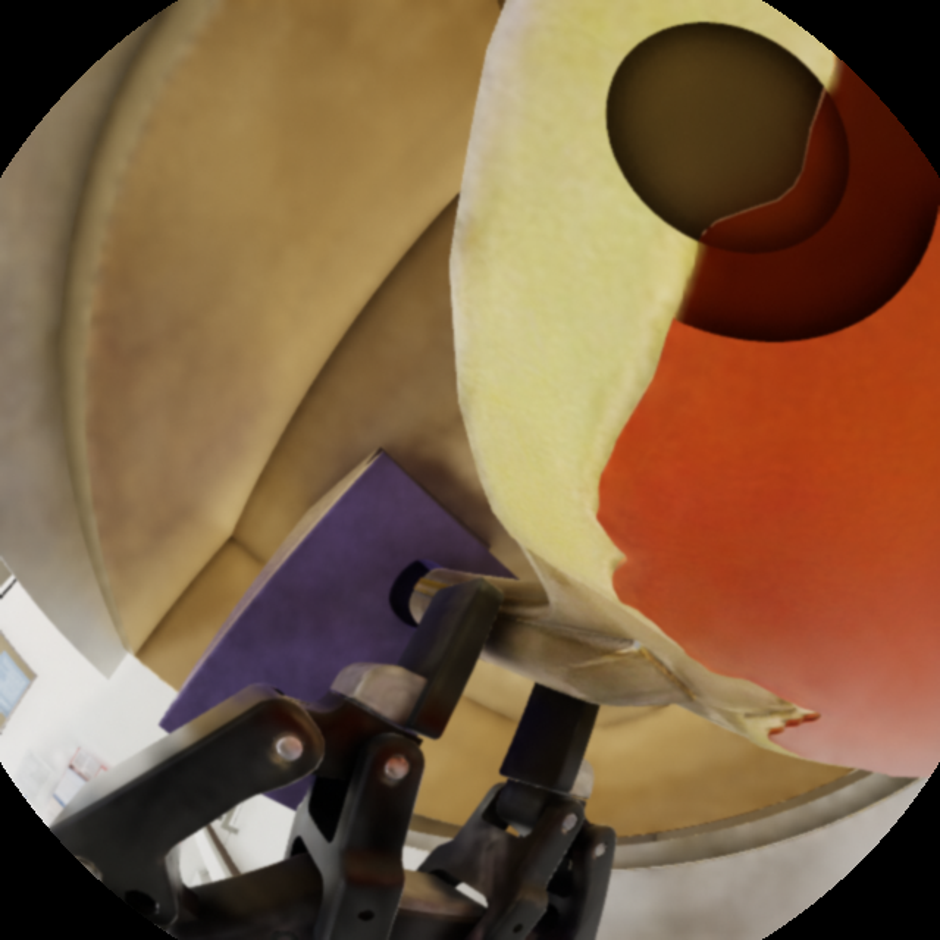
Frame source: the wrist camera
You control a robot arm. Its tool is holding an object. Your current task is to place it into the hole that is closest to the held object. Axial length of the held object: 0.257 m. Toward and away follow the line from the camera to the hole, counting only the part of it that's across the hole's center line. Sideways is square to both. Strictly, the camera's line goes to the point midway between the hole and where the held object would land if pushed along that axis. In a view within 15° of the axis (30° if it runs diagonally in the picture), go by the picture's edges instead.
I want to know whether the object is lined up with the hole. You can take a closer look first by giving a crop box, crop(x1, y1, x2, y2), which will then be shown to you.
crop(360, 400, 750, 790)
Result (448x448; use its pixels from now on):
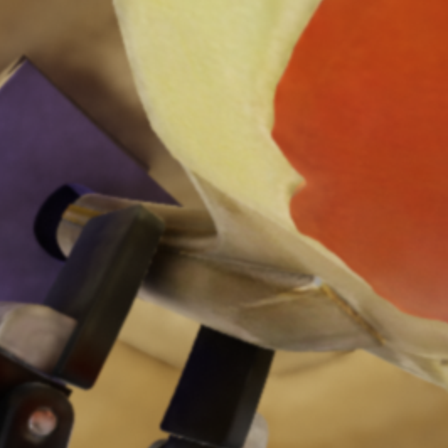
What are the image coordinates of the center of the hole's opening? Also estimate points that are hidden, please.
(82, 231)
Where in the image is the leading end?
(101, 239)
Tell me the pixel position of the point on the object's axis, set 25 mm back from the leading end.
(136, 250)
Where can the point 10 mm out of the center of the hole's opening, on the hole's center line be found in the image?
(92, 235)
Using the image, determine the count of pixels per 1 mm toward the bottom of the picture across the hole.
2.6
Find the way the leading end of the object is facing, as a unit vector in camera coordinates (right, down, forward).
[-0.46, 0.18, 0.87]
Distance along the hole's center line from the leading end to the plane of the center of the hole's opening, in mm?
13.8 mm
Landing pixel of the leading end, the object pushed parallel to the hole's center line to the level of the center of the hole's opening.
(86, 232)
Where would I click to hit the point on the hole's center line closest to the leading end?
(97, 237)
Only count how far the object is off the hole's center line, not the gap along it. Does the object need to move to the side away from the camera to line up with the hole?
No
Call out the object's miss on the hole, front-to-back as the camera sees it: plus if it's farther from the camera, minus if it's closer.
+1.7 mm
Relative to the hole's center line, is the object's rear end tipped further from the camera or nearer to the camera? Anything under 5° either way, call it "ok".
ok
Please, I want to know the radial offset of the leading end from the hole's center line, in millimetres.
1.7
